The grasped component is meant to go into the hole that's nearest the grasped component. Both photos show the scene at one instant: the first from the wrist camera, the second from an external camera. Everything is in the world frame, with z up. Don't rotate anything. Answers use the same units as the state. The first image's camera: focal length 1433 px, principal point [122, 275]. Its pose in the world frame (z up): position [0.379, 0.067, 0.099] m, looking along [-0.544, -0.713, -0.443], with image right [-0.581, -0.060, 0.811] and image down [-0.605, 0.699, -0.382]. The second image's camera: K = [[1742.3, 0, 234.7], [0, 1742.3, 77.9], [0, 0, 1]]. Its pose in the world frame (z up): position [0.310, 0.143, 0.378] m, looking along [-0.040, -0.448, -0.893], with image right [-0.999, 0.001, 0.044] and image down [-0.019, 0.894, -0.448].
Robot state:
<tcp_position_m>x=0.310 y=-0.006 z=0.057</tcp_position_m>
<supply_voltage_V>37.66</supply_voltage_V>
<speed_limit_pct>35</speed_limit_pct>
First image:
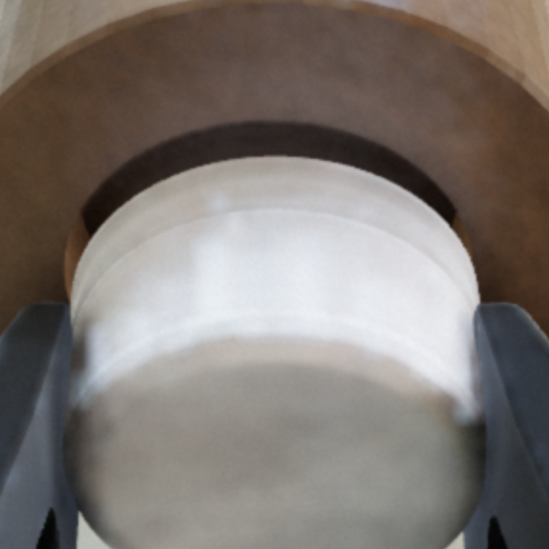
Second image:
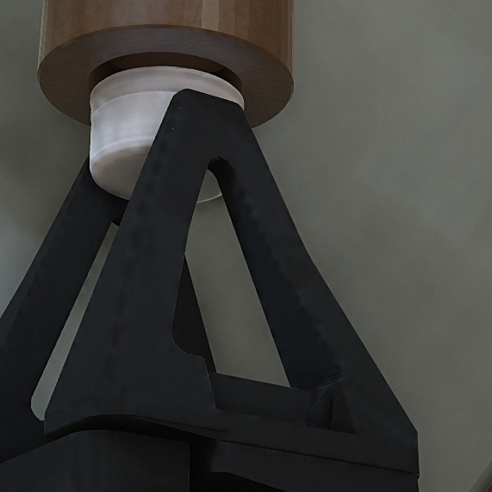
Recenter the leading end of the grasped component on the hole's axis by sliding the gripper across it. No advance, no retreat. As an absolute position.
x=0.311 y=-0.006 z=0.057
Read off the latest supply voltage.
37.66 V
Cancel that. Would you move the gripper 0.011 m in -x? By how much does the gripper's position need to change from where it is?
x=-0.011 y=0.000 z=0.000
